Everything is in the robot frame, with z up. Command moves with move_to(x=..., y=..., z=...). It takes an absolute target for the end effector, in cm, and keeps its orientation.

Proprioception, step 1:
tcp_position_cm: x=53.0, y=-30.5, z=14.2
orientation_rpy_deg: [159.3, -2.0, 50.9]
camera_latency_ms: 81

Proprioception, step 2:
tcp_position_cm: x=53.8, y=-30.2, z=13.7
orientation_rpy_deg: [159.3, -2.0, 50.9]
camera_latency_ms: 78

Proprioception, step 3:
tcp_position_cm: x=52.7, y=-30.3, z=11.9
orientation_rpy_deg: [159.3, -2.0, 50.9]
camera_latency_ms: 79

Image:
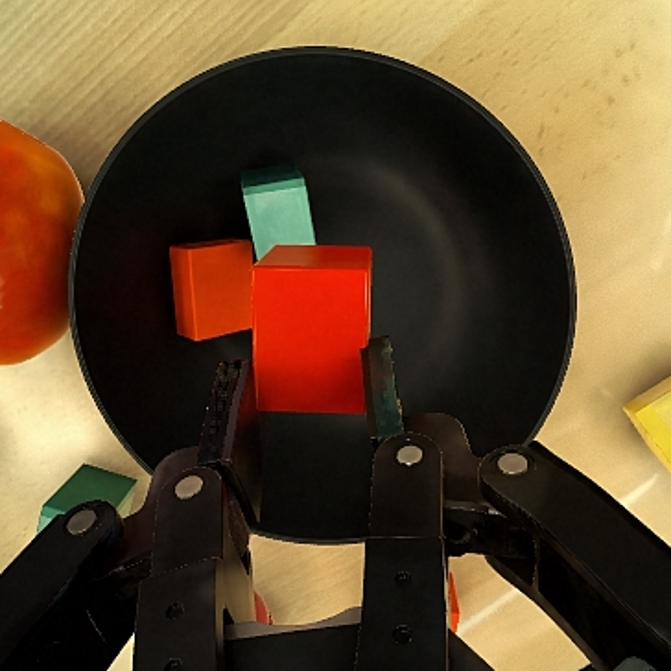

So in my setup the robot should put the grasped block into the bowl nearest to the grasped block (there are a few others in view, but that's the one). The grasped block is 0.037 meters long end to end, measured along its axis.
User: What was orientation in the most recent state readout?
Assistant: [159.3, -2.0, 50.9]
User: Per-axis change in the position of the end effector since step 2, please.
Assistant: x=-1.1, y=-0.1, z=-1.8
